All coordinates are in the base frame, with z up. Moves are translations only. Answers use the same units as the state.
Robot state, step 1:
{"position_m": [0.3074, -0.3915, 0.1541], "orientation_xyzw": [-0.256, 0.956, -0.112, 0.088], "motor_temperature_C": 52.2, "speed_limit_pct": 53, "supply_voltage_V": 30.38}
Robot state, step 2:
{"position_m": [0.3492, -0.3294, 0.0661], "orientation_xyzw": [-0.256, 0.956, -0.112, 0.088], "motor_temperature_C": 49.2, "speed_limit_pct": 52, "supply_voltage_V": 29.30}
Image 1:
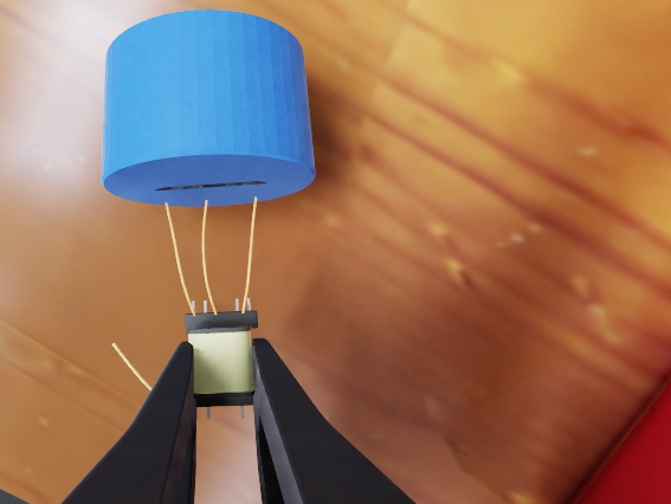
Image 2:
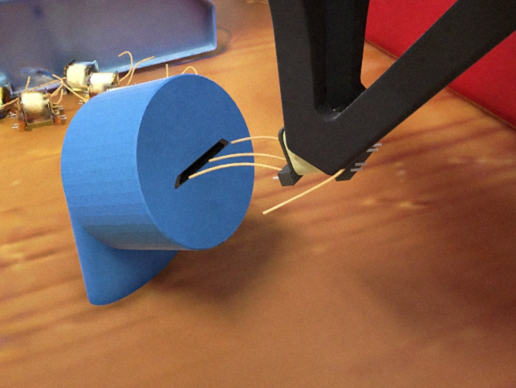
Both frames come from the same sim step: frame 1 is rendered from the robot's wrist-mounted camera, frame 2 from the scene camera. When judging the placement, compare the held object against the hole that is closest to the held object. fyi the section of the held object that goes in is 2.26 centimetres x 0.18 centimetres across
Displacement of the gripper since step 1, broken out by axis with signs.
[0.0418, 0.0621, -0.0880]
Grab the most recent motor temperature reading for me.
49.2 C
